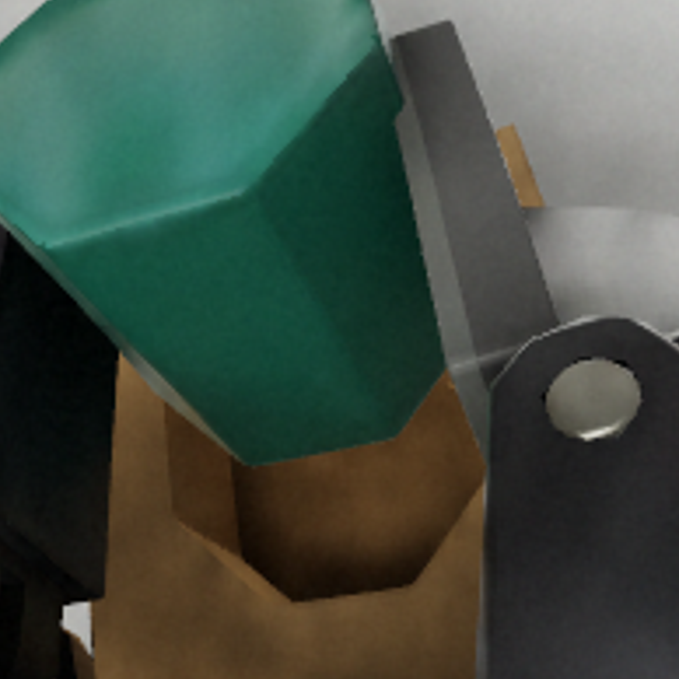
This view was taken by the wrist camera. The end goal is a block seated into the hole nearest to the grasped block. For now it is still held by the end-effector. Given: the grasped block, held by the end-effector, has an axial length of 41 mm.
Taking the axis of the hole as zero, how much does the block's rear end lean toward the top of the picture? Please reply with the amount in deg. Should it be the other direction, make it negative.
+7
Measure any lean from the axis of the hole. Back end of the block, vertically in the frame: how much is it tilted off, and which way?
7°, up
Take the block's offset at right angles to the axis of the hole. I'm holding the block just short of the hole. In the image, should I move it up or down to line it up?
down
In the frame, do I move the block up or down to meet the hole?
down
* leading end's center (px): [302, 311]
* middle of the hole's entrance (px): [311, 438]
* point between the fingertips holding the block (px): [237, 169]
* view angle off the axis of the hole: 25°
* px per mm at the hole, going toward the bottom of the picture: 7.7
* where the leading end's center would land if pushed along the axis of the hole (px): [329, 353]
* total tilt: 7°
